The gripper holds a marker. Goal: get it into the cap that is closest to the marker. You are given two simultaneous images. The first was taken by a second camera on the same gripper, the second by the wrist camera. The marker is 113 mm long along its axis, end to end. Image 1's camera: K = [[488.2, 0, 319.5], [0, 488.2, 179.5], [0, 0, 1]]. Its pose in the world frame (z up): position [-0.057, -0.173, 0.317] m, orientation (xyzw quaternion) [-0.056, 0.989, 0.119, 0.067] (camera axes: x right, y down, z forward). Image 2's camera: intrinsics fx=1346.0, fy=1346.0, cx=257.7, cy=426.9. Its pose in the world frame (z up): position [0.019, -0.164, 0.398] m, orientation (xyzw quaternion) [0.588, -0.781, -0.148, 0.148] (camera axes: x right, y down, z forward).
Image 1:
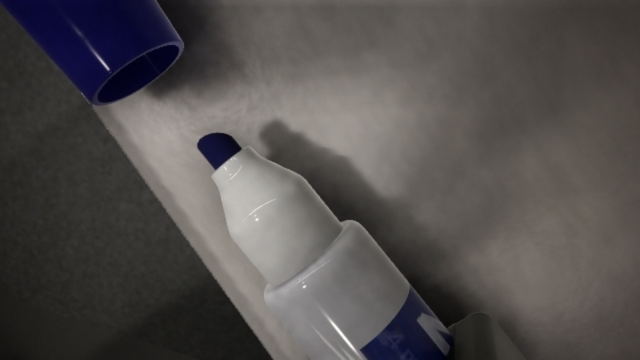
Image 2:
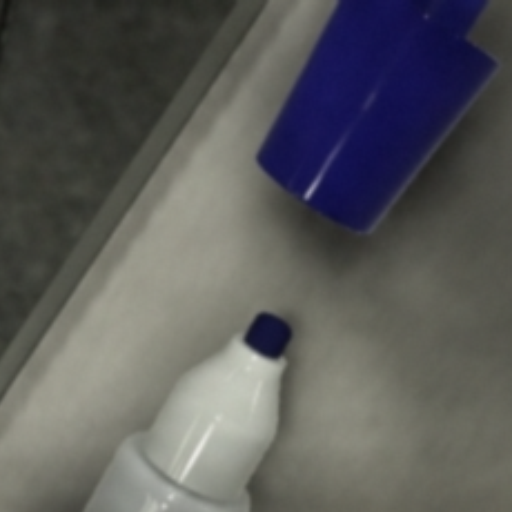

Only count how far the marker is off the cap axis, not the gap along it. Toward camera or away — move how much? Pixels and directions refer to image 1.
4.8 mm away from the camera.

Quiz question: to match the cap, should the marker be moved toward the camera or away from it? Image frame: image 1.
Away from it

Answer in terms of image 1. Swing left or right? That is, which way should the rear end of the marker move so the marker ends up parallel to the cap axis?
Left

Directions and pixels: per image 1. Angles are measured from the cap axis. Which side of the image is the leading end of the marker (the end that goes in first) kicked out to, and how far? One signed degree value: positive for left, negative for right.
2.1°

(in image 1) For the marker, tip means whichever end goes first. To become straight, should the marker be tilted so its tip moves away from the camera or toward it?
It should be tilted so its tip moves toward the camera.

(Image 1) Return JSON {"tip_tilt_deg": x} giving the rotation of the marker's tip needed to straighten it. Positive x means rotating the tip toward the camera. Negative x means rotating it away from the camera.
{"tip_tilt_deg": 2.8}

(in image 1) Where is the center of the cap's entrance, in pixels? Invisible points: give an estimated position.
(139, 74)

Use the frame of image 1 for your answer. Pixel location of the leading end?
(204, 136)

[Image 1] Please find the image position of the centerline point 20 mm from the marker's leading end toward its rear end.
(296, 249)

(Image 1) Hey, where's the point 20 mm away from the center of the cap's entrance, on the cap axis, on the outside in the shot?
(225, 186)

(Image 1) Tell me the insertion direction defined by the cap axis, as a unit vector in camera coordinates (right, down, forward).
[-0.59, -0.80, -0.10]

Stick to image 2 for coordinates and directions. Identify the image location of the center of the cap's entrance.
(312, 195)

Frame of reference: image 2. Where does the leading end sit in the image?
(280, 315)

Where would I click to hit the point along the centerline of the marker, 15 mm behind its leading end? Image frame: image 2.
(217, 424)

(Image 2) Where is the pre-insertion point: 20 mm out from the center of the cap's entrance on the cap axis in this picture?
(219, 338)

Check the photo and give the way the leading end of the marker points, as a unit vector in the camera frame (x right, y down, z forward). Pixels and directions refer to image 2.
[0.49, -0.82, -0.30]

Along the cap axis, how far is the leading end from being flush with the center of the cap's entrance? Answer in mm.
12.9 mm

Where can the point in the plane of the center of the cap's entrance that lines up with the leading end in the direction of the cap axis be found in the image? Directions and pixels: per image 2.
(343, 220)

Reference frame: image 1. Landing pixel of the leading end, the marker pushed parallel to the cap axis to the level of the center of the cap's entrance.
(145, 58)

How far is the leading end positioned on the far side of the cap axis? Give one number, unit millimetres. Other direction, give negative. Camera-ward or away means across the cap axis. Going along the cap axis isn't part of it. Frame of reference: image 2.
-2.8

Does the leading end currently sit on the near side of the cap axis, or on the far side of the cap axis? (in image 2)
Near side
